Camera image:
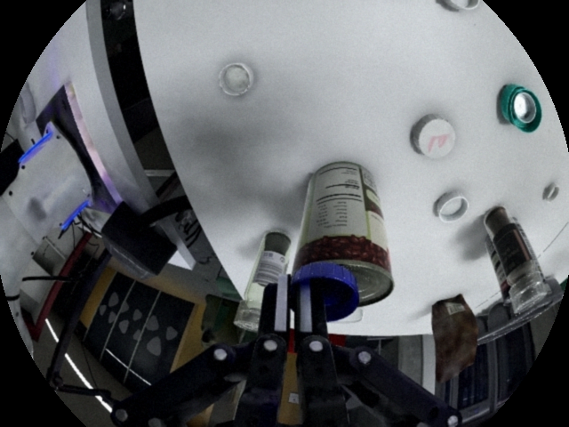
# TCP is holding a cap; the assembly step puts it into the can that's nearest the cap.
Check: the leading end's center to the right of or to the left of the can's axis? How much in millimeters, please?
left, 11.1 mm

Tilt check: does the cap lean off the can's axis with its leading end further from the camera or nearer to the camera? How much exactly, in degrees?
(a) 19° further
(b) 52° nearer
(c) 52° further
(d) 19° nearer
a

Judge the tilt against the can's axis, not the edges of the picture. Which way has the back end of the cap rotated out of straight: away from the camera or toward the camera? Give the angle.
Toward the camera, 19°

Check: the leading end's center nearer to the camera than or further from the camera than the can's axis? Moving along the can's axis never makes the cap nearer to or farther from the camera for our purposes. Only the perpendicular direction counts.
nearer

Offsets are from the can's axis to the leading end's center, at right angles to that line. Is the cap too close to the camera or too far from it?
Too close

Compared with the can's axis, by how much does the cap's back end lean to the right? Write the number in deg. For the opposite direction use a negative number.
1
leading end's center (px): (323, 286)
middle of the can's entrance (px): (340, 291)
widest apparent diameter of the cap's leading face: 67 px
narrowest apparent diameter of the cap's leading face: 46 px
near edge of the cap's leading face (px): (324, 260)
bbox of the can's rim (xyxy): [289, 265, 392, 307]
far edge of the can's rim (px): (337, 307)
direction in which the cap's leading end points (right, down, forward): [0.22, -0.43, 0.87]
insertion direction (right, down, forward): [0.20, -0.70, 0.68]
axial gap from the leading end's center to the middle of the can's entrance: 8.3 mm
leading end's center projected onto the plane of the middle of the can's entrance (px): (325, 274)
